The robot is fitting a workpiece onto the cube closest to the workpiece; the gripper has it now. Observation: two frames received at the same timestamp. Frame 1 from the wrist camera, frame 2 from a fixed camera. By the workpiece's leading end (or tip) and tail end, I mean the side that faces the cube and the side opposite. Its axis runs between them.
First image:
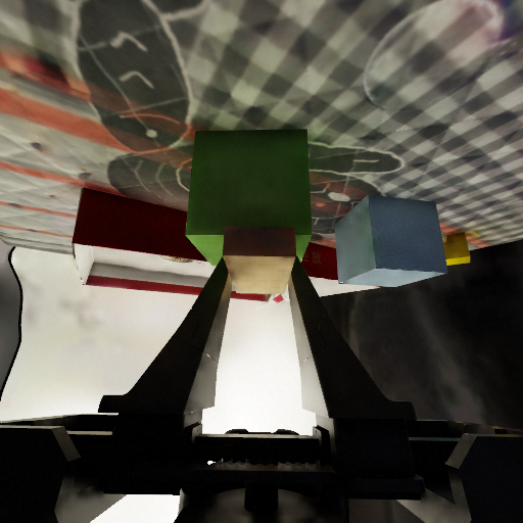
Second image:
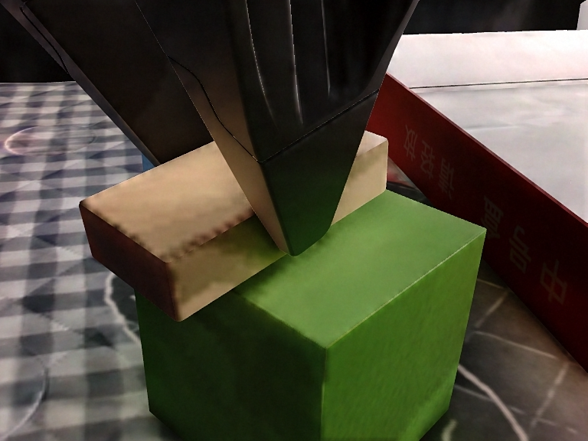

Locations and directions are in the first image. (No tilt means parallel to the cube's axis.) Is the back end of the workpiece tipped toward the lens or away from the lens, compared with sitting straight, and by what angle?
Toward the lens, 5°

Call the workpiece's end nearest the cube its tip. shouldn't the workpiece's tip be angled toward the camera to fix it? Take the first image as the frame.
yes

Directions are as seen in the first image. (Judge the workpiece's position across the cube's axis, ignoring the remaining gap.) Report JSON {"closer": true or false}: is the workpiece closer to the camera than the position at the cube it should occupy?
{"closer": true}

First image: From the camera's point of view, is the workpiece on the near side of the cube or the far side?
The near side.

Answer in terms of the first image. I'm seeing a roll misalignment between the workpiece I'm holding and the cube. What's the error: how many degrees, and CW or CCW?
2° CW

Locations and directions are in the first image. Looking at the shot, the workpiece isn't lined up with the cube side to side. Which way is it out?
Right
